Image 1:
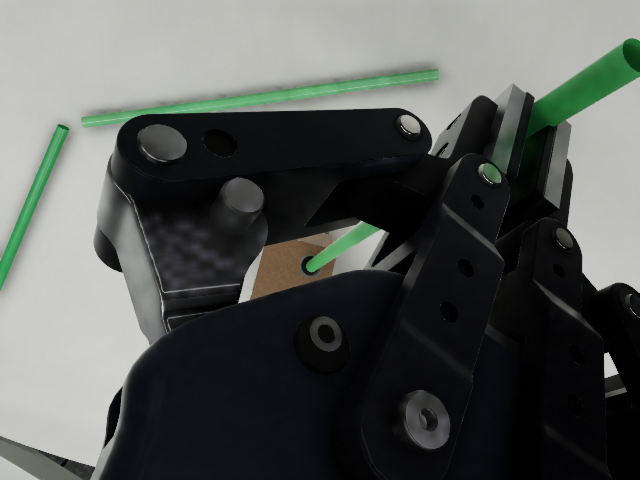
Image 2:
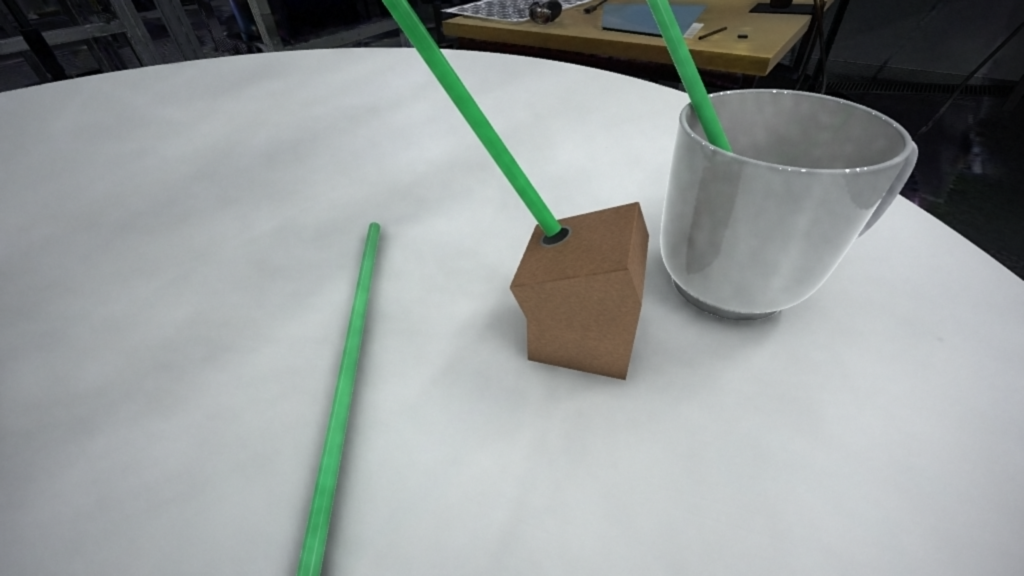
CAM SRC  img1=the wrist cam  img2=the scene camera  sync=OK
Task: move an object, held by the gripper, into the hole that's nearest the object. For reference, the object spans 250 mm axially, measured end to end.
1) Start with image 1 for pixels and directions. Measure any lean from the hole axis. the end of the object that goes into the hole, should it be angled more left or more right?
right
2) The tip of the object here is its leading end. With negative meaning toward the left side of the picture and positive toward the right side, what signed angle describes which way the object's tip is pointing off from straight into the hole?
-10°
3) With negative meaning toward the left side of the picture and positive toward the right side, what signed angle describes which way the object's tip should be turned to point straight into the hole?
+10°
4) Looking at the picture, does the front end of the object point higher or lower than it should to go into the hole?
lower
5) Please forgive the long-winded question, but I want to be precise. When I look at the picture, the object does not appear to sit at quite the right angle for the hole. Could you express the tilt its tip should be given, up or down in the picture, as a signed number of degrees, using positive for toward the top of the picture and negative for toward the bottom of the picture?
+12°
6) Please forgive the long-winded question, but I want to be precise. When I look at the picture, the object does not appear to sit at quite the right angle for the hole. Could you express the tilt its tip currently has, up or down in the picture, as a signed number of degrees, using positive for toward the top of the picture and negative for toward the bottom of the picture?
-12°
